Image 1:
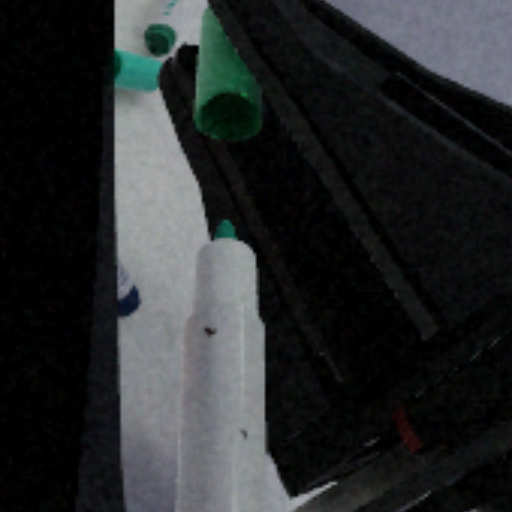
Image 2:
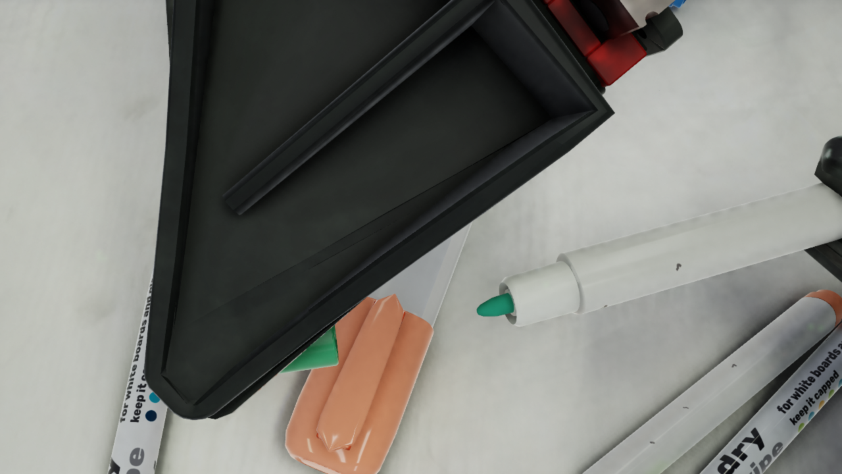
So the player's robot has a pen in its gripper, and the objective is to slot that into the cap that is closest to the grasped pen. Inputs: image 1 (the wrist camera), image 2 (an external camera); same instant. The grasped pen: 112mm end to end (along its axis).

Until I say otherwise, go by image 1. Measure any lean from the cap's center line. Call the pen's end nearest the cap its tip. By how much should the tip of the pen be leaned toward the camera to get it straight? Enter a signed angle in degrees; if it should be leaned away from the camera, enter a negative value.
-10°
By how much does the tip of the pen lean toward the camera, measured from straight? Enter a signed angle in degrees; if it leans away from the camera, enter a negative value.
10°
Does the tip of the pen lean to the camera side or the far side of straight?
It leans to the camera side, by 10°.
